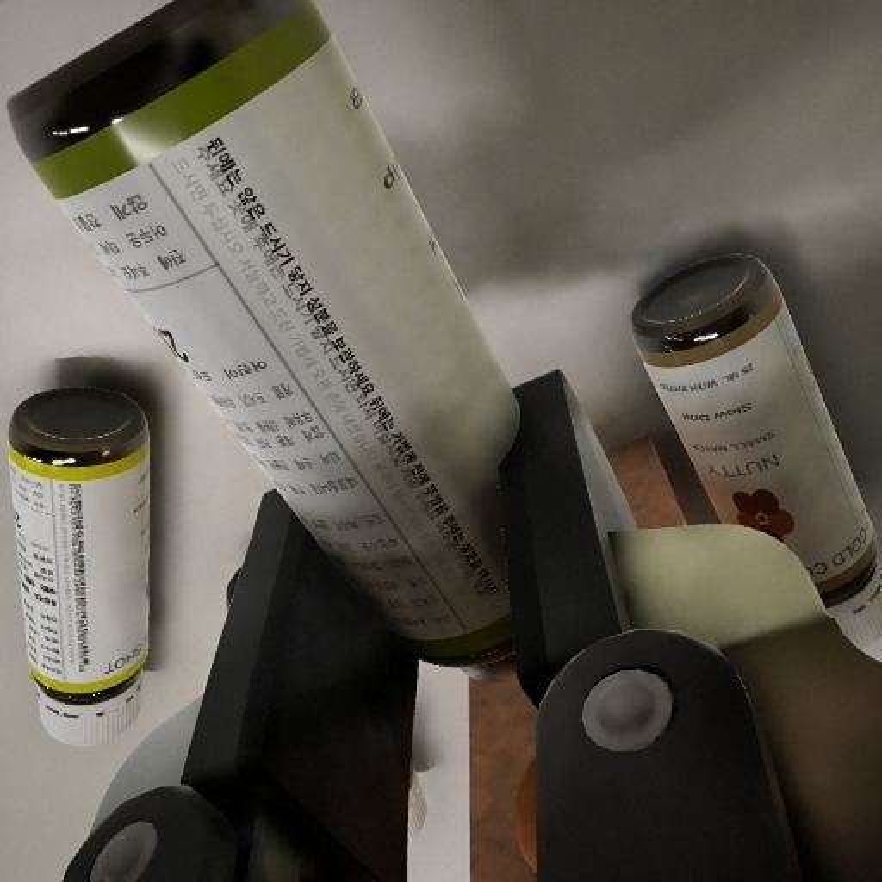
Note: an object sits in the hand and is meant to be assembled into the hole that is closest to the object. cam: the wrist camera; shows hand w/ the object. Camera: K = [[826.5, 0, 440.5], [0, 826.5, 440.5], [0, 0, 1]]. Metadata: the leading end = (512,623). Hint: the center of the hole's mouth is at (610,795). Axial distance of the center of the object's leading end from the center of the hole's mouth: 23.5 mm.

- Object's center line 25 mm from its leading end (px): (416,470)
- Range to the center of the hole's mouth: 11.0 cm
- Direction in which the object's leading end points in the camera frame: [0.43, 0.73, 0.53]
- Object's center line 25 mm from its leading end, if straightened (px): (418,453)
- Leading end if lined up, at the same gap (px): (536,661)

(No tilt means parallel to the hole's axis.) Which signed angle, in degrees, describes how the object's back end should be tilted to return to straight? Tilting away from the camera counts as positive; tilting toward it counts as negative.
+7°

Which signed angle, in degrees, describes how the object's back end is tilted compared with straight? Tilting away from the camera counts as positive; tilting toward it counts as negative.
-7°

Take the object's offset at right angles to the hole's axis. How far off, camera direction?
7.6 mm too far from the camera.

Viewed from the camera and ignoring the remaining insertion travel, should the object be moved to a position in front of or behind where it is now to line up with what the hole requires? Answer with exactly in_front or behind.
in_front
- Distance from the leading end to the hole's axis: 7.6 mm
